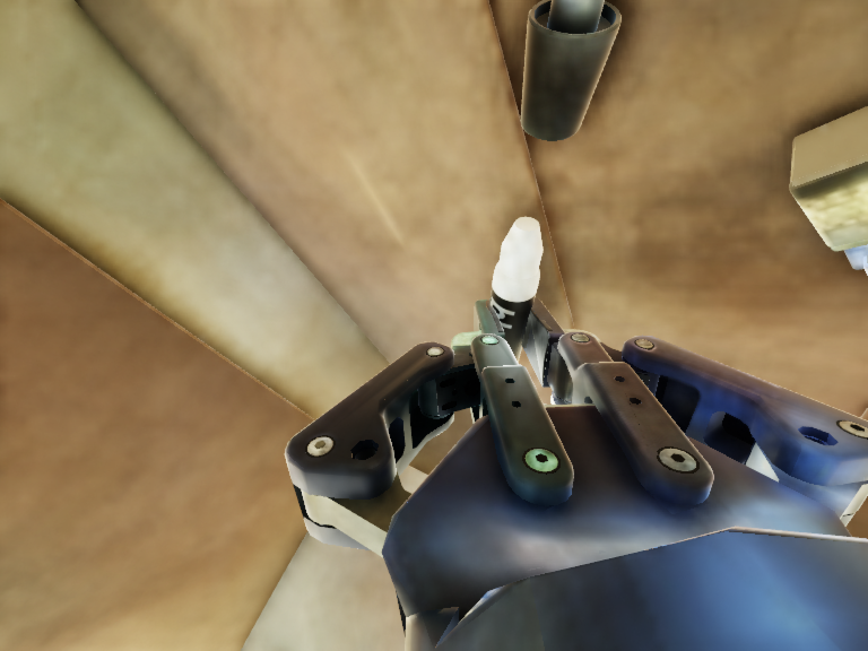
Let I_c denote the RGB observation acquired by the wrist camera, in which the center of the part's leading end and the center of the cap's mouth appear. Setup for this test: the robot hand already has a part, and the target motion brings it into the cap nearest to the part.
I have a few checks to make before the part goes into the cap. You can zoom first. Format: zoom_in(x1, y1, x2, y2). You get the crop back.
zoom_in(410, 10, 730, 330)
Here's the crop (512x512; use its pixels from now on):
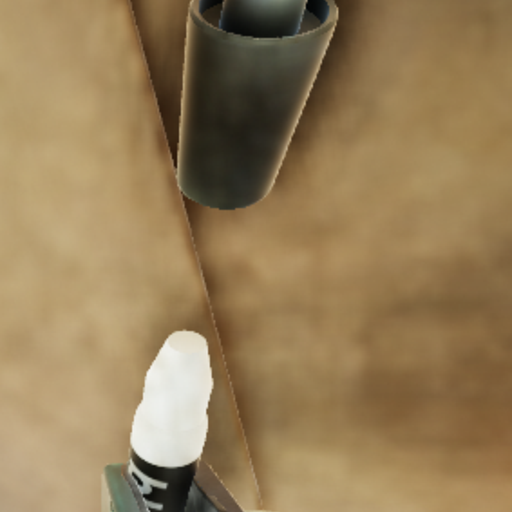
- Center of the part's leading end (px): x=186, y=342
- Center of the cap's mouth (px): x=223, y=179
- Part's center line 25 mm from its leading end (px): x=168, y=430
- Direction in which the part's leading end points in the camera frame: [-0.01, -0.64, -0.77]
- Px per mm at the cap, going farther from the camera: 3.7
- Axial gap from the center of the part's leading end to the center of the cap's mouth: 33.2 mm
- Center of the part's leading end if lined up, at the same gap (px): x=189, y=332
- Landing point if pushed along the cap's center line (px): x=221, y=190
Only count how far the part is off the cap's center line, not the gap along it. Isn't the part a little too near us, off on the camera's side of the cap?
Yes
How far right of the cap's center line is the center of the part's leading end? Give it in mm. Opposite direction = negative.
0.0
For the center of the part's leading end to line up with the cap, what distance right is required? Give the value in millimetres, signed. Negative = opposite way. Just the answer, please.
0.0
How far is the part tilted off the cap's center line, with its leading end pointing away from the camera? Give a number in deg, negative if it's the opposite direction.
10
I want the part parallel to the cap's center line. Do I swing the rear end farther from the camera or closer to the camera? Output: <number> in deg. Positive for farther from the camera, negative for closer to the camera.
10
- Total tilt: 10°
